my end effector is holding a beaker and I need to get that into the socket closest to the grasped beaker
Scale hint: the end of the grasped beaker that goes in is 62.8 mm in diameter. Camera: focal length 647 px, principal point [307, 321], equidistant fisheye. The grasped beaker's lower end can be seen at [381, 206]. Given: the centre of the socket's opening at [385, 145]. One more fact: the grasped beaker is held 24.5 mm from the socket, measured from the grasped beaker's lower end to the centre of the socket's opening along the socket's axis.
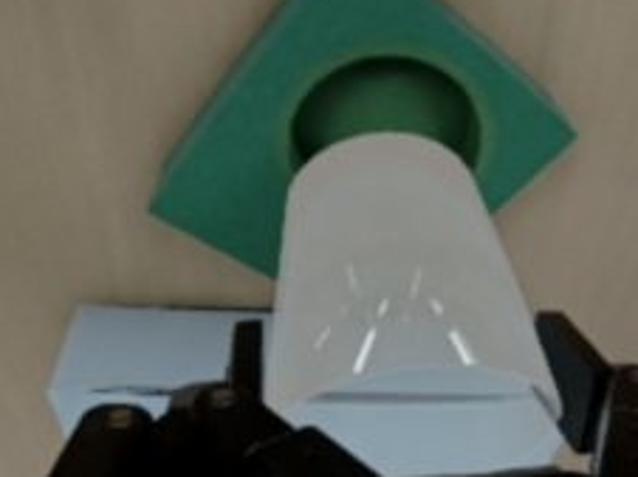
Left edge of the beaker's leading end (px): [288, 222]
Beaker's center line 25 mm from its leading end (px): [390, 267]
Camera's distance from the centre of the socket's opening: 22.1 cm
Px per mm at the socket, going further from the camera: 2.5
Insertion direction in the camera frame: [0.00, -0.71, 0.71]
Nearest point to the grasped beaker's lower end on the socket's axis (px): [393, 184]
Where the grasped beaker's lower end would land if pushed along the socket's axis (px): [375, 166]

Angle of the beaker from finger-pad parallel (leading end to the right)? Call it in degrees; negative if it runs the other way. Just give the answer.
+1

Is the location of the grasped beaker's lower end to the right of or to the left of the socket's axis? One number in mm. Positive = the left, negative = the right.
+5

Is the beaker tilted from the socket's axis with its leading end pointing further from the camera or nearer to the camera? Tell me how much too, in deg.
10° nearer

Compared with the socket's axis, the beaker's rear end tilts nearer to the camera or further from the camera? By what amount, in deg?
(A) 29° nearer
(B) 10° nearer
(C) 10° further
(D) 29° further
C

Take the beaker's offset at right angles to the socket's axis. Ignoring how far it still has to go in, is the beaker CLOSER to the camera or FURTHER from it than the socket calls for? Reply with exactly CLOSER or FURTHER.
FURTHER

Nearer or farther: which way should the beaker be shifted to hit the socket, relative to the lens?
Nearer
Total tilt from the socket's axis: 10°
